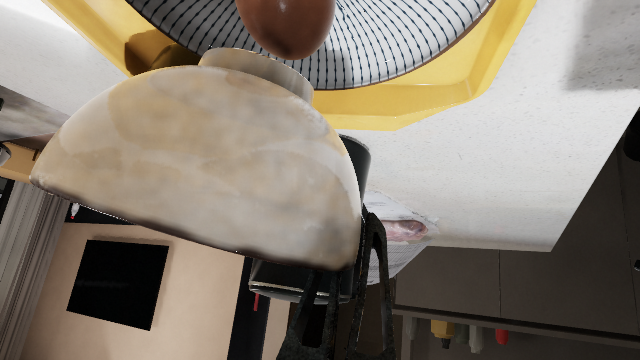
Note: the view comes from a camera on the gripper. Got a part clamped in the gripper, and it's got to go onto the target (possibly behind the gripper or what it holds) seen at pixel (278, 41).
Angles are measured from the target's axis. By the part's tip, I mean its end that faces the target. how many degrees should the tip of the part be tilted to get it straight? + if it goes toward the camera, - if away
-11°
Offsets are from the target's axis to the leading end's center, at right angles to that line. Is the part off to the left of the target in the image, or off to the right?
It's off to the left.
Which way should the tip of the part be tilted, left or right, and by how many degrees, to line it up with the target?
Left, 5 degrees
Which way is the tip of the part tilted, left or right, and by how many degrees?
Right, 5 degrees
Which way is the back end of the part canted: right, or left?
It's canted left.
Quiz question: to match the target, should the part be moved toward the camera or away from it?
Toward it
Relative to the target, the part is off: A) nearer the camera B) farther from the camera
B
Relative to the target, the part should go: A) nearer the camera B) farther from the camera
A
